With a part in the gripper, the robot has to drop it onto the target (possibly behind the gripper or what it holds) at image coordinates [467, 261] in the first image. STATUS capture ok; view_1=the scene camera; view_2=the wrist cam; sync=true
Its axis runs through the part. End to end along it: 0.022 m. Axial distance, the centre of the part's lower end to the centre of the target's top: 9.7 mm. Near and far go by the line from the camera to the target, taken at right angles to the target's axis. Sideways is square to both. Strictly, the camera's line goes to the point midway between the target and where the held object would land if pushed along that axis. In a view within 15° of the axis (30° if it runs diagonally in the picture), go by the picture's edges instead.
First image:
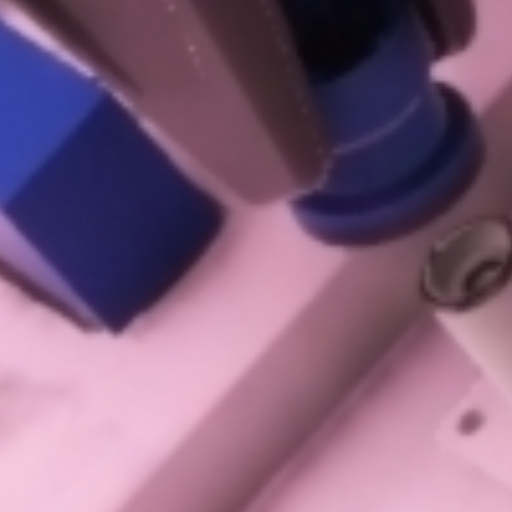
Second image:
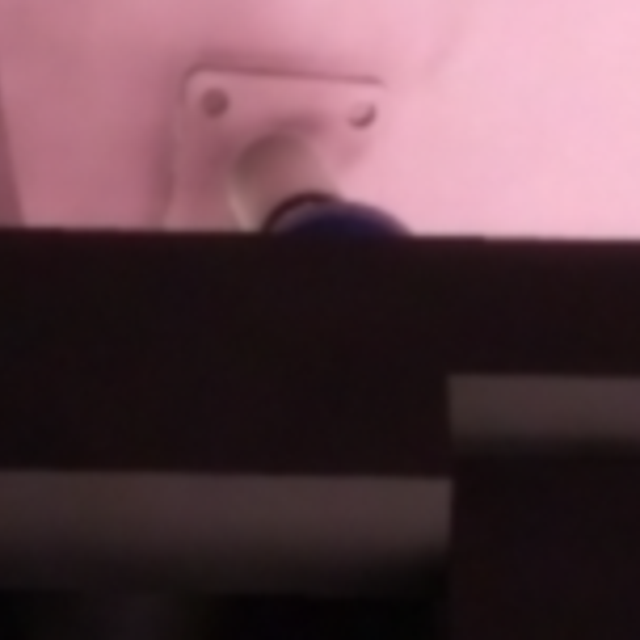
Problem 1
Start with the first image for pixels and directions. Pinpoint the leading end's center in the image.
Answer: (391,179)
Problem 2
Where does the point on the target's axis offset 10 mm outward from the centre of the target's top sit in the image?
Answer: (393,175)
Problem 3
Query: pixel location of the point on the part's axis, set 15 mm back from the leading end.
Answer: (312,21)
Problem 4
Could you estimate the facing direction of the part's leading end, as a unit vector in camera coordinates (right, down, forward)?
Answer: [0.36, 0.71, 0.61]
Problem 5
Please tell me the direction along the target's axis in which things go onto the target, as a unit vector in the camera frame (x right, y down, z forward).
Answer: [0.52, 0.59, 0.62]
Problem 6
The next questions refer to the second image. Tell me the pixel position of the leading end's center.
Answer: (340,300)
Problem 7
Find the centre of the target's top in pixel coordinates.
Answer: (312,249)
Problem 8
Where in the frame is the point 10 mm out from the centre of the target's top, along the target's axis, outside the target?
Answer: (338,299)
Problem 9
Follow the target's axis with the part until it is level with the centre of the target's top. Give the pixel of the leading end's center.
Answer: (315,252)
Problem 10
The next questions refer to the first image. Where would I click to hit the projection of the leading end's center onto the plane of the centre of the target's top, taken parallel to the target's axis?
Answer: (463,262)
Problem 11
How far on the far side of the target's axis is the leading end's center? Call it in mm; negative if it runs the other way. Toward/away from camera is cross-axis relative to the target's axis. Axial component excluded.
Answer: 0
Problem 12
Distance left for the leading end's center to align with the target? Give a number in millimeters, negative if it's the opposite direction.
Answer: 0
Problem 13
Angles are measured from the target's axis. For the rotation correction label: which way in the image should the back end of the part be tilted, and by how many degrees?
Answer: Left, 11°
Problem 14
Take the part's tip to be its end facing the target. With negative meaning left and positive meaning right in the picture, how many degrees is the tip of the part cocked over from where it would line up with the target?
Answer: -11°
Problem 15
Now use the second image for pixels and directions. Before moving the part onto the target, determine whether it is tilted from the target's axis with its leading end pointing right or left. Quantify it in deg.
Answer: right, 8°
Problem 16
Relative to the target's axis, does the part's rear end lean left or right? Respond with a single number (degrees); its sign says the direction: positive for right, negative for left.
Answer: -8
